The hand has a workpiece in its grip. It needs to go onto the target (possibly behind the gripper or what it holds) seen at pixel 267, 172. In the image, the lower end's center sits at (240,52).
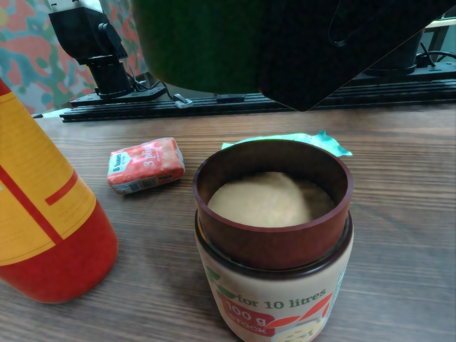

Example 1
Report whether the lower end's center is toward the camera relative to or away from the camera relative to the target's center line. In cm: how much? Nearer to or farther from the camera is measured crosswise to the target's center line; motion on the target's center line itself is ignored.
1.90 cm away
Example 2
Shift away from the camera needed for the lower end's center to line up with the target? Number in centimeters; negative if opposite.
-1.90
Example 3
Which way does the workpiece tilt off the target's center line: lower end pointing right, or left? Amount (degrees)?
6 degrees left
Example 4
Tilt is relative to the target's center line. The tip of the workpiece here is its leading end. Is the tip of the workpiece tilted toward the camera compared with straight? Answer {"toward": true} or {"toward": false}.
{"toward": false}
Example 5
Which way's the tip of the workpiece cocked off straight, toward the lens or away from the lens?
Away
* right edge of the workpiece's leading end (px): (336,51)
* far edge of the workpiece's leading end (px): (243,30)
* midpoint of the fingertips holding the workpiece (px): (233,55)
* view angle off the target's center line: 56 degrees
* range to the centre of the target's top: 8.5 cm
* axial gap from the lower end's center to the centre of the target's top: 4.02 cm
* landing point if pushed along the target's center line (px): (248,150)
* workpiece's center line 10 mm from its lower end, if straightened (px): (238,19)
